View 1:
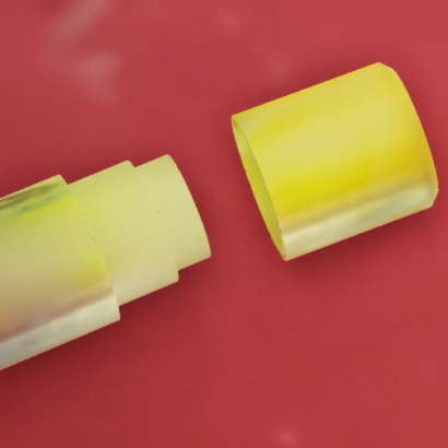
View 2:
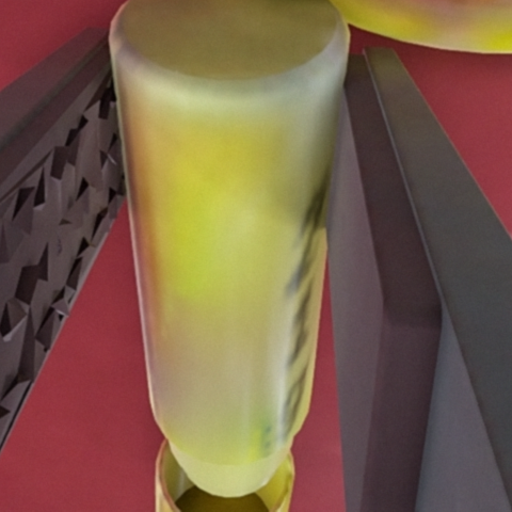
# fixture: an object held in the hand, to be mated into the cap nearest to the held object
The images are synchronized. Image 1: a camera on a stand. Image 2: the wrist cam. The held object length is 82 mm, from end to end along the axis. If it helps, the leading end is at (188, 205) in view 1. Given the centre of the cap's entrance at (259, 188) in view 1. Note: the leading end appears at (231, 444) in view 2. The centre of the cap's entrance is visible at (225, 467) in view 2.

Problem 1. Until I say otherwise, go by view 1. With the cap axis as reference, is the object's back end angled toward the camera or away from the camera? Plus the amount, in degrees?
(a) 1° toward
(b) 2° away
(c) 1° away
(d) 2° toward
d
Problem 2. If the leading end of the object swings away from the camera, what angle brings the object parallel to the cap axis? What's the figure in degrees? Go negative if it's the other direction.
-2
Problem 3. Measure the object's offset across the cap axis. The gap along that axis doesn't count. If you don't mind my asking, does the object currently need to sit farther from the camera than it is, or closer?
farther
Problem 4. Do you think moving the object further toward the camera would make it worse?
Yes
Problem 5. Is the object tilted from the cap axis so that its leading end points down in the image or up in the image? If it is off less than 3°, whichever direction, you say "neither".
neither
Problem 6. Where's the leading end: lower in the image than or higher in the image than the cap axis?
higher
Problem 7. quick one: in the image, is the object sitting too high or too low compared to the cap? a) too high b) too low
a
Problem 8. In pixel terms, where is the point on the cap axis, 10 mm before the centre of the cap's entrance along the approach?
(198, 210)
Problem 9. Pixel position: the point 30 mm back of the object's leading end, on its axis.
(6, 281)
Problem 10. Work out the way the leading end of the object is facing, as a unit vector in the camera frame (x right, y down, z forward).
[0.90, -0.37, 0.23]
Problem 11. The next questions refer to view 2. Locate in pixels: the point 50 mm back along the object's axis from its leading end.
(230, 236)
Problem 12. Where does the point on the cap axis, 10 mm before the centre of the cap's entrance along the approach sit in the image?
(228, 436)
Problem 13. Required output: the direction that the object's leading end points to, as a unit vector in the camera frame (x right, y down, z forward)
[-0.03, 0.78, 0.62]
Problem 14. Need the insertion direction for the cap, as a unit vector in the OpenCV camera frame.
[-0.08, 0.79, 0.60]
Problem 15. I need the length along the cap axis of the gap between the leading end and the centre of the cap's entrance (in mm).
11.3 mm
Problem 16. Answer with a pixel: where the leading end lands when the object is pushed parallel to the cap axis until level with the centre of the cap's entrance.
(227, 480)
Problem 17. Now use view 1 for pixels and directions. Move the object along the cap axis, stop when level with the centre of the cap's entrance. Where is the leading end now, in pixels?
(257, 180)
